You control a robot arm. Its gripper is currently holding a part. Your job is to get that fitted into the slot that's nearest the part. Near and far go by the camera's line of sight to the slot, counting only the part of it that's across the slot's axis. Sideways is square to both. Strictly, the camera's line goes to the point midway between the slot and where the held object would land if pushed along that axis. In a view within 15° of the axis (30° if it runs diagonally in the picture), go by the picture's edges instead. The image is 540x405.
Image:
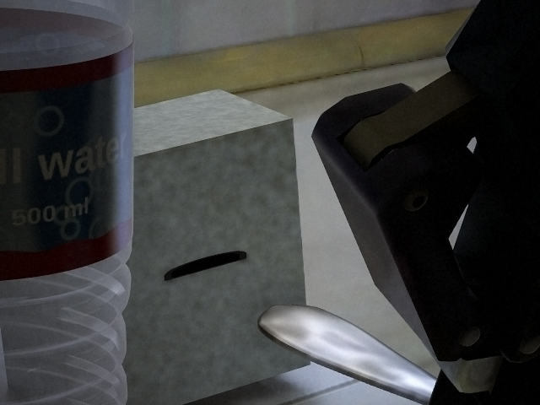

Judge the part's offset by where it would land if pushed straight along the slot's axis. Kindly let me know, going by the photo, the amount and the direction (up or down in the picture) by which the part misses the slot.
Down, 2 mm

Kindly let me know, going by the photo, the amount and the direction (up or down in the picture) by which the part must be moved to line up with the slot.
Up, 2 mm

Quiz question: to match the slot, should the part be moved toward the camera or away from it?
Toward it

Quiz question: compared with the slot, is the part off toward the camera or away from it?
Away from it

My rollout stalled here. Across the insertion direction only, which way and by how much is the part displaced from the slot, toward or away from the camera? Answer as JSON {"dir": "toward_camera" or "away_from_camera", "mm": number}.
{"dir": "away_from_camera", "mm": 4}
